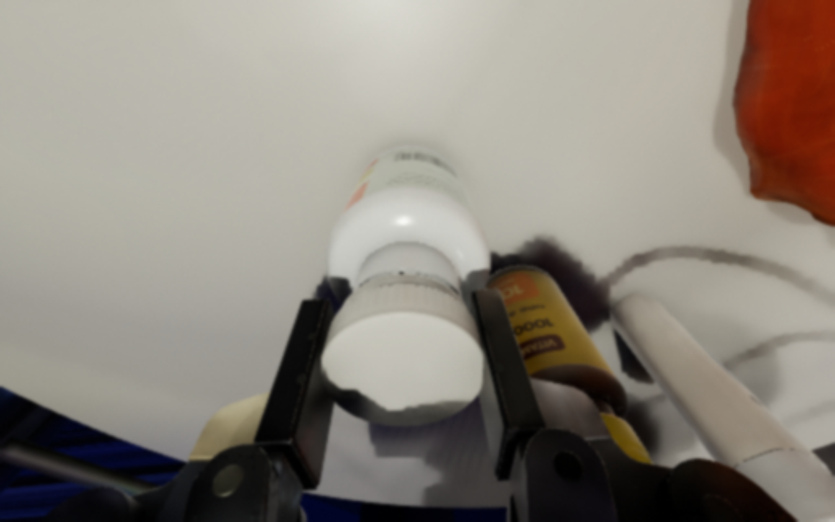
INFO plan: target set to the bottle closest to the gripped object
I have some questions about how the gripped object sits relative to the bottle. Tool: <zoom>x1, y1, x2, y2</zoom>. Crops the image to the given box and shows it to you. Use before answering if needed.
<zoom>280, 200, 490, 410</zoom>
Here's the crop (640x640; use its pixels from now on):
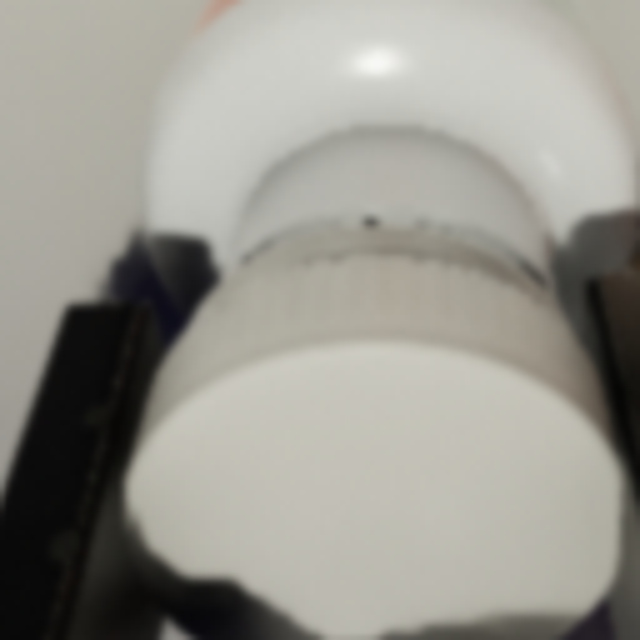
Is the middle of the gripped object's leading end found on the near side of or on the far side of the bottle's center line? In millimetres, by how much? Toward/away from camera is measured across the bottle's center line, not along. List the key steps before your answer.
Leading end at (379, 391), bottle at (386, 354)
Gap along the axis ≈ 1.3 mm
Pushed straight on, it lands at (380, 381)
Its miss has a component of 26.9 px to the far side
Scale that way ≈ 8.46 px/mm
Offset = 26.9 / 8.46 = 3.2 mm
=> Far side, 3.2 mm
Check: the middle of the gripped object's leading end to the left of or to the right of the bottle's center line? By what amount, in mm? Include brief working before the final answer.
Leading end at (379, 391), bottle at (386, 354)
Gap along the axis ≈ 1.3 mm
Pushed straight on, it lands at (380, 381)
Its miss has a component of 5.0 px left
Scale that way ≈ 10.99 px/mm
Offset = 5.0 / 10.99 = 0.5 mm
=> Left, 0.5 mm
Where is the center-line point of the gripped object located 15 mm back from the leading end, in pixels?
(377, 524)
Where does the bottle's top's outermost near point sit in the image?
(393, 203)
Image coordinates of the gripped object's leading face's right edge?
(577, 395)
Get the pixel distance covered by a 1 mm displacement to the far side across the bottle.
8.6
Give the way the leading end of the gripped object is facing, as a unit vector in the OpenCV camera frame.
[-0.02, -0.52, 0.85]
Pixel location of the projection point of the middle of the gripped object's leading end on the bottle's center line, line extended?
(385, 364)
